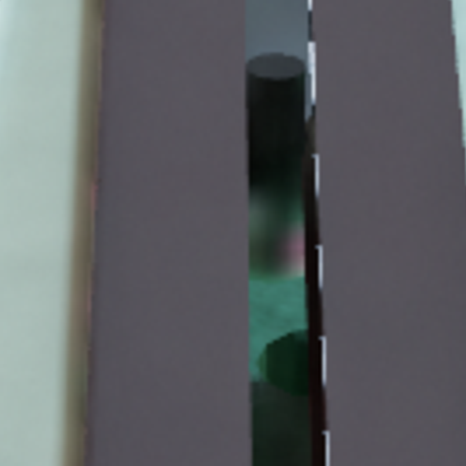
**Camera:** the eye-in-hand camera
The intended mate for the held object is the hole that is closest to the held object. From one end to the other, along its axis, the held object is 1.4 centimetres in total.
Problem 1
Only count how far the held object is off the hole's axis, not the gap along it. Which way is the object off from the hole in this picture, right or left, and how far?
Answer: Left, 3 mm
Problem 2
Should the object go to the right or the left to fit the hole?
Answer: It should go to the right.
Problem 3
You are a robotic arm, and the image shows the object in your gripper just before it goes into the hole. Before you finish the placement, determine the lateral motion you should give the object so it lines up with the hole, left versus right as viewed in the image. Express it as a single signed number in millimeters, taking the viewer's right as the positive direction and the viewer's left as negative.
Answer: +3 mm
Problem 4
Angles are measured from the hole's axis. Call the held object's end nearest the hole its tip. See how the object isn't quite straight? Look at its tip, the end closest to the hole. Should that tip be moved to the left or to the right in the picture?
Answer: Right
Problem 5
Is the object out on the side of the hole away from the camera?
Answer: Yes
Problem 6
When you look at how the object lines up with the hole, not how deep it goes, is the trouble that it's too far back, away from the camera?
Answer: Yes
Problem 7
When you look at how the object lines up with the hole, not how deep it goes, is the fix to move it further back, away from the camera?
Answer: No
